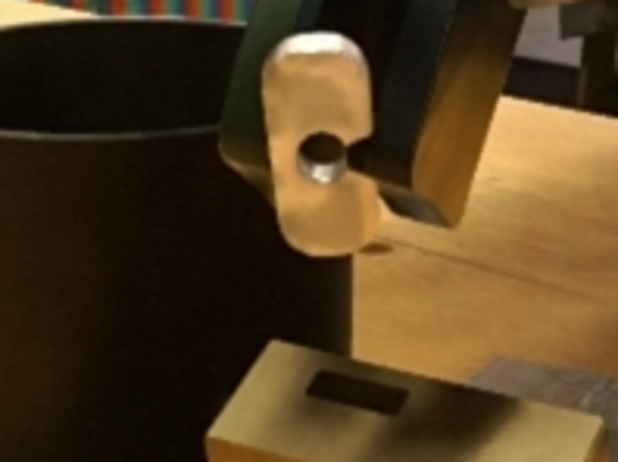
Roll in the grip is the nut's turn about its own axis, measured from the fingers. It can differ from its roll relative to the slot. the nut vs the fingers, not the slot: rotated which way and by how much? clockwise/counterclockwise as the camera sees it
counterclockwise, 25°

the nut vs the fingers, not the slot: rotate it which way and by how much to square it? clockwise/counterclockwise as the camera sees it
clockwise, 25°

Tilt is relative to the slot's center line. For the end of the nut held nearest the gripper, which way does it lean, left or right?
right

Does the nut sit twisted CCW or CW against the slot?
It sits twisted 25° CCW.
